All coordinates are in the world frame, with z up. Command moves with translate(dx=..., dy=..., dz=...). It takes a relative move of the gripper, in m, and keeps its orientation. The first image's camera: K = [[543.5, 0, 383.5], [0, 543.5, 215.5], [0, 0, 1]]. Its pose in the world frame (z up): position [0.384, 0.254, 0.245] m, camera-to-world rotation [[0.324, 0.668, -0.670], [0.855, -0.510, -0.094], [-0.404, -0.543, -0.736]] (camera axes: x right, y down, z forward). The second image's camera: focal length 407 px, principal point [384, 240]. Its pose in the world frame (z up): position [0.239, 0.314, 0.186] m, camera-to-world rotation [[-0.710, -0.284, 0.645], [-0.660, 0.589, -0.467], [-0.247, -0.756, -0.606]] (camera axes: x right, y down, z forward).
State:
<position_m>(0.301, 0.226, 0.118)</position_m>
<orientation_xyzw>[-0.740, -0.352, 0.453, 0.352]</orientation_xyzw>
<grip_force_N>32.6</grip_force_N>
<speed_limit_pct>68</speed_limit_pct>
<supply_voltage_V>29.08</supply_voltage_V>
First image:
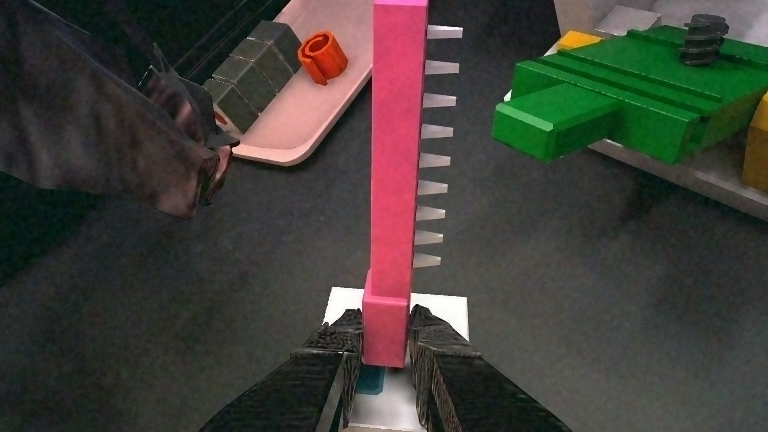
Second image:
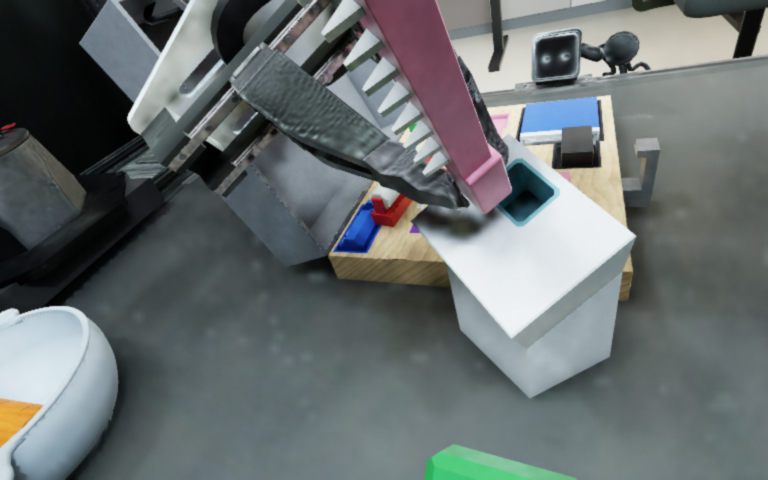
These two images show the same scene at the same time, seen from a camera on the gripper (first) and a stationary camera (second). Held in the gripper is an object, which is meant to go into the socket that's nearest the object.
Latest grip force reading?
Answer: 32.6 N
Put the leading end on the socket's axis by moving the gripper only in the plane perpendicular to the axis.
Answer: translate(dx=-0.007, dy=-0.007, dz=0.002)
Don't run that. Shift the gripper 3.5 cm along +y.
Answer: translate(dx=0.000, dy=0.035, dz=0.000)
